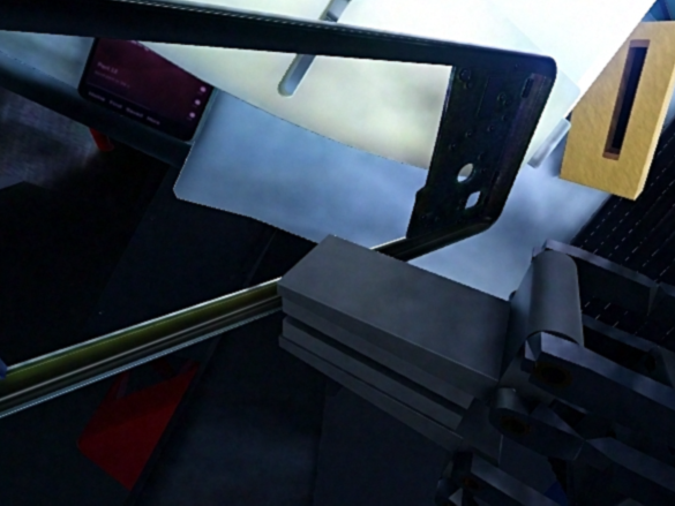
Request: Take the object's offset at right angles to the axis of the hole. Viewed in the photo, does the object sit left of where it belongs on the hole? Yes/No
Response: No

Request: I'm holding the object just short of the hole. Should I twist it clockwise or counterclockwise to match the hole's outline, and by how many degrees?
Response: Counterclockwise, 13 degrees.

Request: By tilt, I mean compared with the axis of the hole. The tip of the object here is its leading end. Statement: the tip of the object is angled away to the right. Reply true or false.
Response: true

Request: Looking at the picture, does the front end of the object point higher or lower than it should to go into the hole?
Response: lower

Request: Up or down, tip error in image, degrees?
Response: Down 4°

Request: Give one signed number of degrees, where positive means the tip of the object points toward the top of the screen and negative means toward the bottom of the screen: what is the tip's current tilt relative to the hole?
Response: -4

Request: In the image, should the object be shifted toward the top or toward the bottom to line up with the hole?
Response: Toward the top
